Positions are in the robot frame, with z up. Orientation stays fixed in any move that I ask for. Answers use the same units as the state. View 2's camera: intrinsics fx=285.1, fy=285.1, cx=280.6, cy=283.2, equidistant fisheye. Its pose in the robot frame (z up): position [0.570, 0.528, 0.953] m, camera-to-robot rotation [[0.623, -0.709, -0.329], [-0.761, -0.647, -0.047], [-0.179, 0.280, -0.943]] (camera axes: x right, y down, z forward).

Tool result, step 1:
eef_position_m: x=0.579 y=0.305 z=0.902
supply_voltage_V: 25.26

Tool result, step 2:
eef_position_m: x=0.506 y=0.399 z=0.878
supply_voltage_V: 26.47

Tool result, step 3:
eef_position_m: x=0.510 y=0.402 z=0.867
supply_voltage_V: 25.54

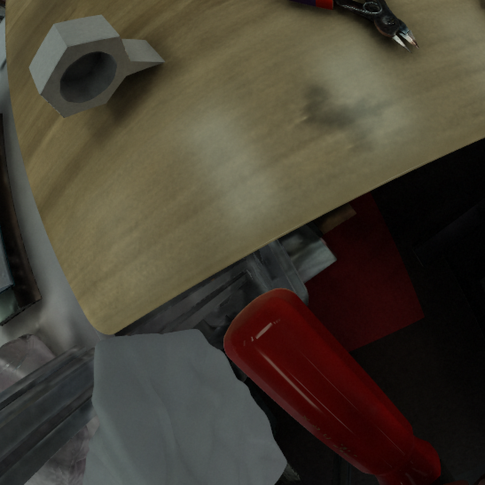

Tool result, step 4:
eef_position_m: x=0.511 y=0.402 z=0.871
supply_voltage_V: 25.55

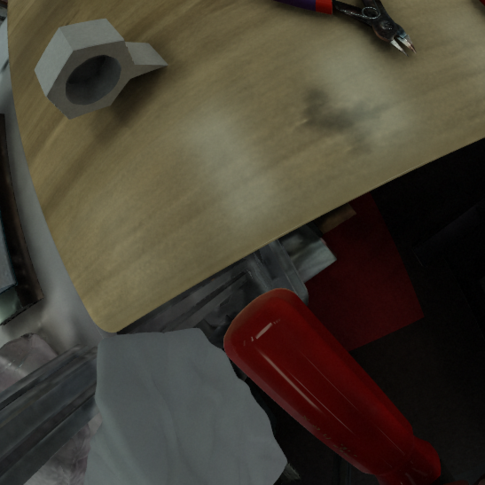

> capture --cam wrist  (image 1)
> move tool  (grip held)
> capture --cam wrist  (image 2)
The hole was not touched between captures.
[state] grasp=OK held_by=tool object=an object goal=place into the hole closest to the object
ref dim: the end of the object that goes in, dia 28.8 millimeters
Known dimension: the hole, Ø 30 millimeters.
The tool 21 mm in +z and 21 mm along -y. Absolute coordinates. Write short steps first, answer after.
Now at x=0.511 y=0.402 z=0.871
Move by x=0.000 y=-0.021 z=0.021
x: 0.511 + 0.000 = 0.511
y: 0.402 - 0.021 = 0.381
z: 0.871 + 0.021 = 0.892
So: x=0.511 y=0.381 z=0.892
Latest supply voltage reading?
25.55 V
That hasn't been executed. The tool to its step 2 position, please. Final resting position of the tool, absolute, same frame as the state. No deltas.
x=0.506 y=0.399 z=0.878
